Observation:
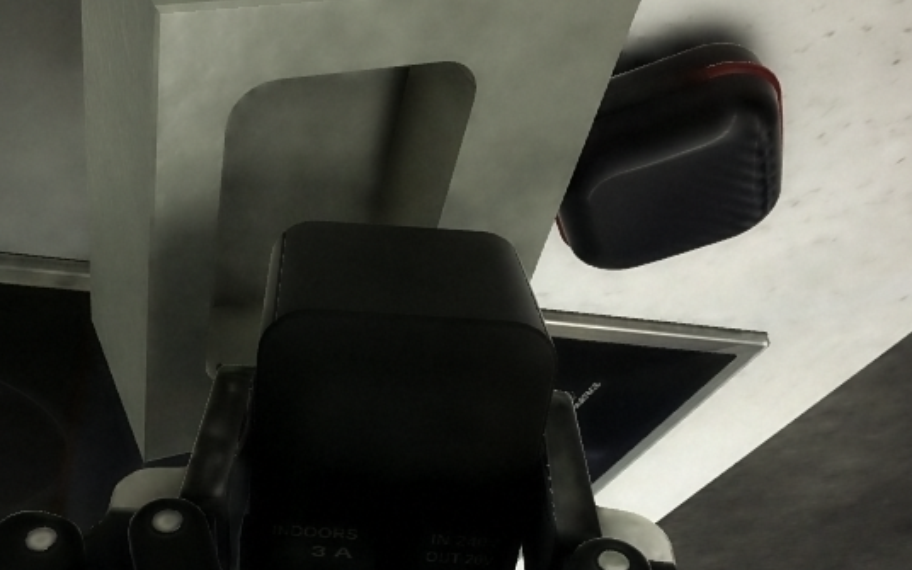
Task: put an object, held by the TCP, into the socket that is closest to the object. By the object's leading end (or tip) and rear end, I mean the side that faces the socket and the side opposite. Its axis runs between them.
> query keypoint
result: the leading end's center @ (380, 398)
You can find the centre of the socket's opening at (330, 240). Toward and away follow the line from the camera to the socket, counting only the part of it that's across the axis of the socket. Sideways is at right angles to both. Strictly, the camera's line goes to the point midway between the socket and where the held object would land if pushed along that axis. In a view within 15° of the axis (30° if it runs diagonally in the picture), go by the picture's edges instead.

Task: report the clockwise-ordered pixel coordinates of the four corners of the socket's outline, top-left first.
(229, 83), (486, 56), (402, 350), (202, 391)
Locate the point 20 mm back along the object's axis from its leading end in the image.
(384, 451)
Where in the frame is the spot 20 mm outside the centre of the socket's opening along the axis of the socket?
(370, 308)
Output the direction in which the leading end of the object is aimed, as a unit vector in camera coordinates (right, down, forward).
[0.03, -0.51, 0.86]
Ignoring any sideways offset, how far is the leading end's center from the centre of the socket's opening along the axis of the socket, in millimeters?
24 mm
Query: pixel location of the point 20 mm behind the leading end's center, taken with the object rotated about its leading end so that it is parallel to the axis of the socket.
(422, 473)
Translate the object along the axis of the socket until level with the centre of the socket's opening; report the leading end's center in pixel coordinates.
(335, 318)
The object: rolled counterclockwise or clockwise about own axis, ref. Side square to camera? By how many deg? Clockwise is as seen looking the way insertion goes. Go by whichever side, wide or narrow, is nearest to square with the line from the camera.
clockwise, 9.3 deg
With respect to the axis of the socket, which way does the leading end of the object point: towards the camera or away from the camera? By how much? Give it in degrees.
away, 29.0 deg
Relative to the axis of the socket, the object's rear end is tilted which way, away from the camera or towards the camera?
towards
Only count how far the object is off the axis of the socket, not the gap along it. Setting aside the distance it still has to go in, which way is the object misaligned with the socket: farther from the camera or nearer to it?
Farther
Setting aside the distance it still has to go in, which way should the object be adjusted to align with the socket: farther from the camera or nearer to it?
Nearer
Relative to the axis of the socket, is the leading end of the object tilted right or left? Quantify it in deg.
right, 11.6 deg
